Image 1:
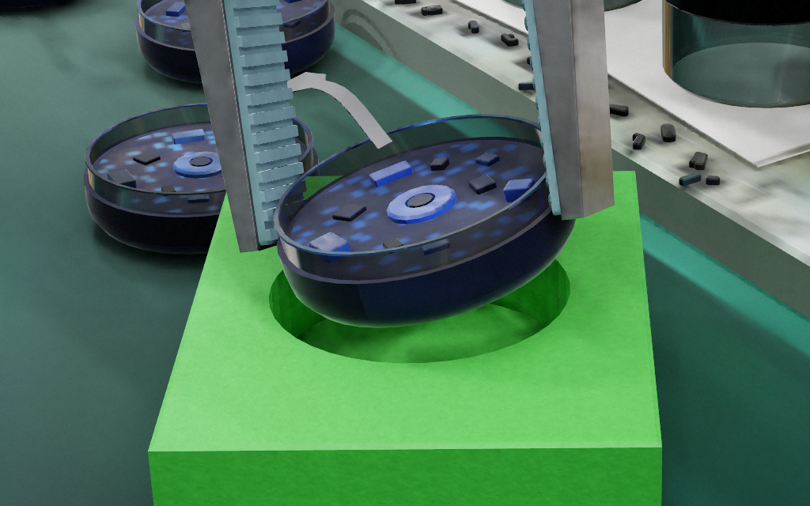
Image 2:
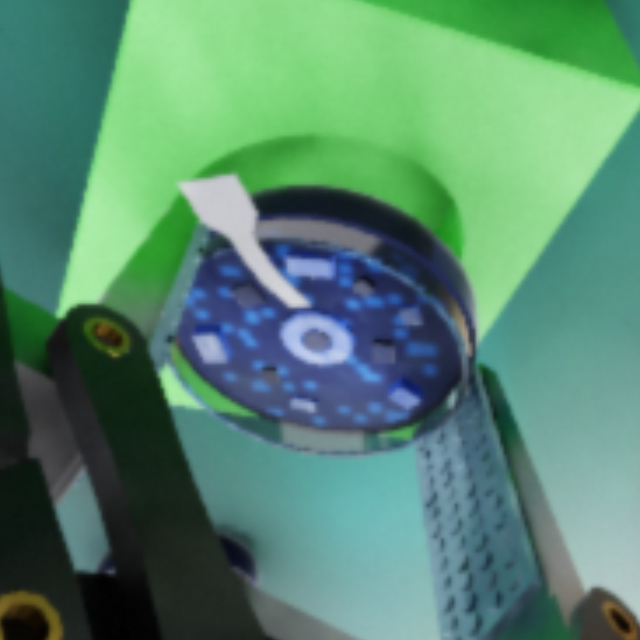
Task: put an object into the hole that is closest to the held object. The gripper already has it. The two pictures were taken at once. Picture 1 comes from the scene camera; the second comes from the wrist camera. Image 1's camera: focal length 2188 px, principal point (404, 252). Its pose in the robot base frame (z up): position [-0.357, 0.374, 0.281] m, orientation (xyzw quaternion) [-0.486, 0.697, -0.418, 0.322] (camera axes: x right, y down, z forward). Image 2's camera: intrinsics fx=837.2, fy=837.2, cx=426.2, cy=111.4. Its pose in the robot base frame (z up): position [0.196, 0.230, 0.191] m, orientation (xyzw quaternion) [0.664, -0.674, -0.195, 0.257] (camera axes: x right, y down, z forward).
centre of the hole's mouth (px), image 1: (419, 289)
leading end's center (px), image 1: (438, 262)
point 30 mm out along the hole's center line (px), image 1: (413, 166)
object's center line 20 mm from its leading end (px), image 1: (414, 182)
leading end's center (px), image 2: (332, 287)
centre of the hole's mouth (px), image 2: (316, 250)
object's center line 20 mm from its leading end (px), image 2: (311, 358)
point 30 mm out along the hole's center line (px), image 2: (313, 361)
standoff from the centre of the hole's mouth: 0.79 cm
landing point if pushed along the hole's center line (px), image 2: (332, 260)
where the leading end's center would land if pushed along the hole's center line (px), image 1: (439, 293)
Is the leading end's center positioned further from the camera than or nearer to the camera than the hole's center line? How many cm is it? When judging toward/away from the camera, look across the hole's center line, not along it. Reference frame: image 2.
0.35 cm further
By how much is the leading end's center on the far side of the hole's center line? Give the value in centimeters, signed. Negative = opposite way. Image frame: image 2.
0.35
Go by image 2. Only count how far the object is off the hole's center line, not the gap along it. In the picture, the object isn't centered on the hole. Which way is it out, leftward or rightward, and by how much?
Rightward, 3.7 mm
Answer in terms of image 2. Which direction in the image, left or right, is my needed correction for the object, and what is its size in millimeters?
Left, 3.7 mm
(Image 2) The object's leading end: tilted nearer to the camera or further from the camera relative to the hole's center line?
further
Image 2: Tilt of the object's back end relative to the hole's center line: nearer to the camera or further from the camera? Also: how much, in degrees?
3° nearer
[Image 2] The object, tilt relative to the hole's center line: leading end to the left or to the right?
right
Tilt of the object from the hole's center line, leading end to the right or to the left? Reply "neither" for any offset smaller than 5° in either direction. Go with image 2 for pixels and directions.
right
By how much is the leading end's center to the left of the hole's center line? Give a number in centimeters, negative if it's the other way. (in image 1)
-0.45
